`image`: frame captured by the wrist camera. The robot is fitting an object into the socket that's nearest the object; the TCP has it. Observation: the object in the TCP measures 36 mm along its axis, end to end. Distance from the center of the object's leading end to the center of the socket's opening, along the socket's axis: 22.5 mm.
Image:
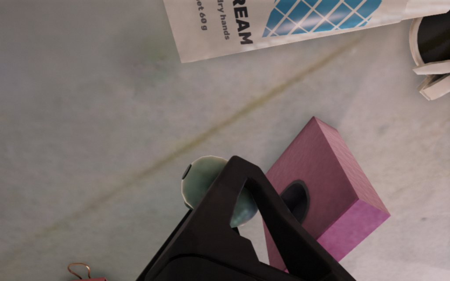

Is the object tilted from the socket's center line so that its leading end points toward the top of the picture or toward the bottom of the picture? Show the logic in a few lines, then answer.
Leading end at x=255, y=210
30 mm back along its center line: x=198, y=178
If it were straight, that would be at x=197, y=183
The difference has a component of 5.3 px toward the top of the picture
At about 2.33 px/mm, that's 5.3 / 2.33 = 2.3 mm
Its tail end leans asin(2.3 / 30) = 4° that way, so its leading end points toward the bottom of the picture
Final answer: Down
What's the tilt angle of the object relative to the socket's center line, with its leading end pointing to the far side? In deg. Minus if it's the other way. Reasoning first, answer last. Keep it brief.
If it were straight, the object would be seen about 64° from end-on
It's seen about 70° from end-on
Its tail end leans 70 - 64 = 6° to the far side, so its leading end points to the near side
Final answer: -6
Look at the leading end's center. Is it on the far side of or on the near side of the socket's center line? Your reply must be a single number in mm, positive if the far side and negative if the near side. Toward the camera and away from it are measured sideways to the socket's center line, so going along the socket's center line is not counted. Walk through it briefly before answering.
Leading end at x=255, y=210, socket at x=288, y=209
Gap along the axis ≈ 22.5 mm
Pushed straight in, it lands at x=294, y=228
Its miss has a component of 13.0 px to the near side
Scale that way ≈ 1.11 px/mm
Offset = 13.0 / 1.11 = 11.7 mm
Final answer: -11.7
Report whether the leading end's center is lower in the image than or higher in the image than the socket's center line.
Lower
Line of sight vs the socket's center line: 59°
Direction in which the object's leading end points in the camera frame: [0.85, 0.51, 0.16]
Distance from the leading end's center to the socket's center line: 13.7 mm
